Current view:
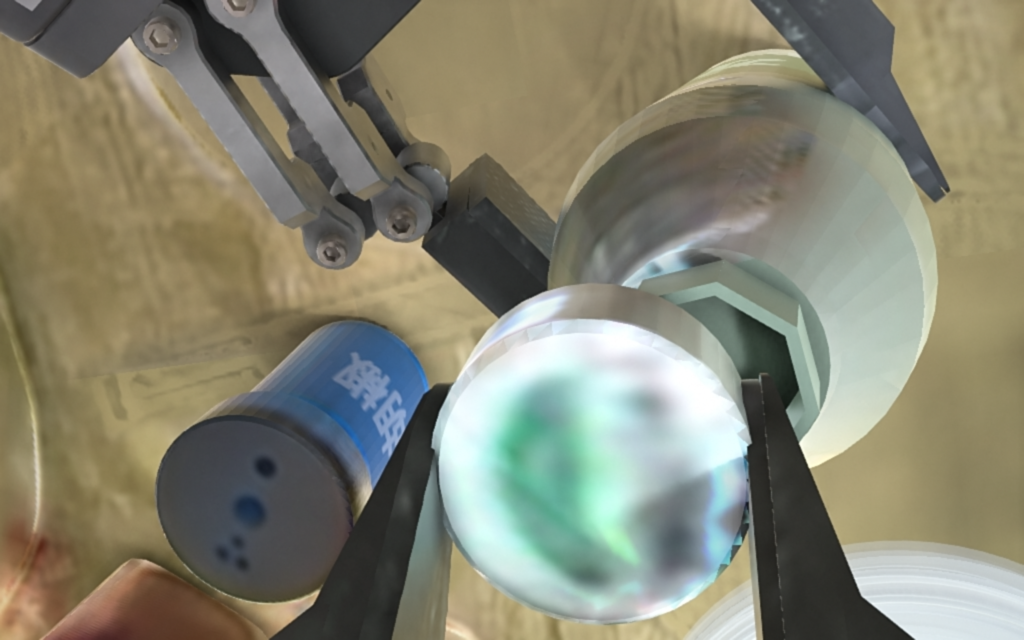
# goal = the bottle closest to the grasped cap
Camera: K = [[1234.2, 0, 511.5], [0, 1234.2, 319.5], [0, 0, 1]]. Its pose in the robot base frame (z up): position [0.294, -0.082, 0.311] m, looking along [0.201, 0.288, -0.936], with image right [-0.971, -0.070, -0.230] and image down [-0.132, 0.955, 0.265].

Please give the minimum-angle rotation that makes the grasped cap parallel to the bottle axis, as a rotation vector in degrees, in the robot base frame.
[1, 6, 0]
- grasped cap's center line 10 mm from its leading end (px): (594, 463)
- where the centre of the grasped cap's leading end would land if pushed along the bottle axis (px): (617, 390)
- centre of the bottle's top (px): (701, 394)
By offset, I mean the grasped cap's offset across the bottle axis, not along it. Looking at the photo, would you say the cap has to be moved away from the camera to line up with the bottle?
No
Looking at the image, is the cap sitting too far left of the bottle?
Yes
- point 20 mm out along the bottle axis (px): (682, 462)
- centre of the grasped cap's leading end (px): (601, 425)
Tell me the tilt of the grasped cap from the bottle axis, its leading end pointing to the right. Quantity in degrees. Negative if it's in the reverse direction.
-6
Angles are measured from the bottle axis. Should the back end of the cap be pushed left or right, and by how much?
Left, 6°
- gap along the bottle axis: 11 mm
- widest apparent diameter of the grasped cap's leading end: 296 px
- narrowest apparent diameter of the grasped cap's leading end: 273 px
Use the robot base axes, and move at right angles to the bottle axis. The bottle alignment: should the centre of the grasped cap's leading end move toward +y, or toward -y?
-y
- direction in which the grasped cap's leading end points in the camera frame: [0.13, -0.29, 0.95]
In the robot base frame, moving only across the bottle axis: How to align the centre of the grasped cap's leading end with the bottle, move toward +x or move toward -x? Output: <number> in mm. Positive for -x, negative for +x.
9
